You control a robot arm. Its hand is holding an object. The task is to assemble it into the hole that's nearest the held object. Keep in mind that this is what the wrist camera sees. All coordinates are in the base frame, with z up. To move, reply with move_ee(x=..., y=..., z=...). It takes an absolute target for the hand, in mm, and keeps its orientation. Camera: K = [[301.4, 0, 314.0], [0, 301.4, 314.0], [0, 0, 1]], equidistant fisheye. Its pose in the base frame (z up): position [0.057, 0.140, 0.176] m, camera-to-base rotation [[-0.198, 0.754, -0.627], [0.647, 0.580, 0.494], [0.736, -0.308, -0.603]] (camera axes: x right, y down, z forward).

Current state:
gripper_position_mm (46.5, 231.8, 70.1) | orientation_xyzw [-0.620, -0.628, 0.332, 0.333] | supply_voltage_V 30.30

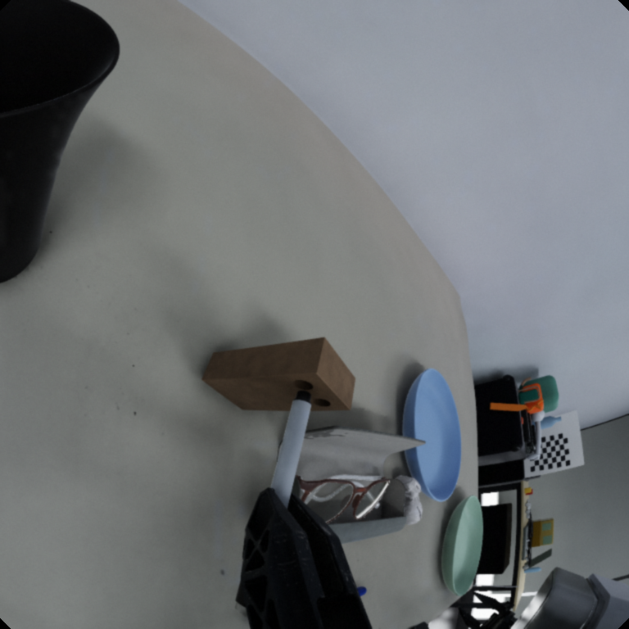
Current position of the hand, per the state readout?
(46.5, 231.8, 70.1)
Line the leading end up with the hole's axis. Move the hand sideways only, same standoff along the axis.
move_ee(x=46.5, y=229.0, z=70.8)
